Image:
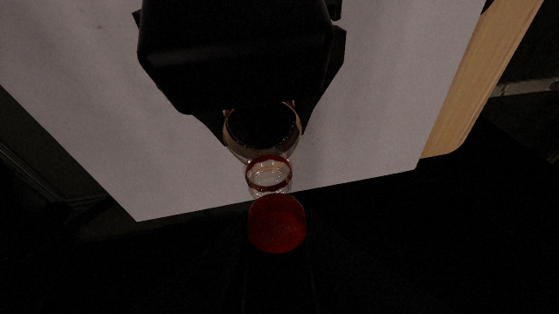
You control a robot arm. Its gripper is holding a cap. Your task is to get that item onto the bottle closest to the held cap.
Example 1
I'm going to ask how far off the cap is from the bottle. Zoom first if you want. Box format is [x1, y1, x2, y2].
[220, 160, 330, 270]
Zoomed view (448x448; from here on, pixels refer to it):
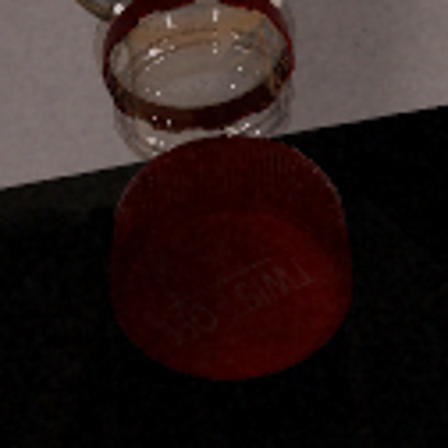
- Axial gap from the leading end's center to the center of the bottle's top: 19.4 mm
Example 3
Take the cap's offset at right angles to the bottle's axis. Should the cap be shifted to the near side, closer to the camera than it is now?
No
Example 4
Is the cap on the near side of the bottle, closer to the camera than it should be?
Yes
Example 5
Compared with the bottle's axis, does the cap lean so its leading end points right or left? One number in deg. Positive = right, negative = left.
4
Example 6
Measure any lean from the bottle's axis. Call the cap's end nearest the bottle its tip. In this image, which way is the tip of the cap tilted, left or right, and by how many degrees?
Right, 4 degrees
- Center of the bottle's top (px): (208, 125)
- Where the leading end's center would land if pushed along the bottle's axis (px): (212, 116)
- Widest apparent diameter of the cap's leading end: 229 px
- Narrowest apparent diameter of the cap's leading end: 181 px
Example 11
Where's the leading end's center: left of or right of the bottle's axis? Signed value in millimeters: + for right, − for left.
0.8
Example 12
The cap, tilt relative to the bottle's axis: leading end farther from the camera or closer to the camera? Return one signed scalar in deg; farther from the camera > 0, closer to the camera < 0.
17
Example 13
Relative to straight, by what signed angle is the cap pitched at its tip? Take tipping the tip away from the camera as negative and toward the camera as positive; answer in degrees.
-17°
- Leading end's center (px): (229, 228)
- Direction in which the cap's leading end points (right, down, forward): [-0.04, -0.41, 0.91]
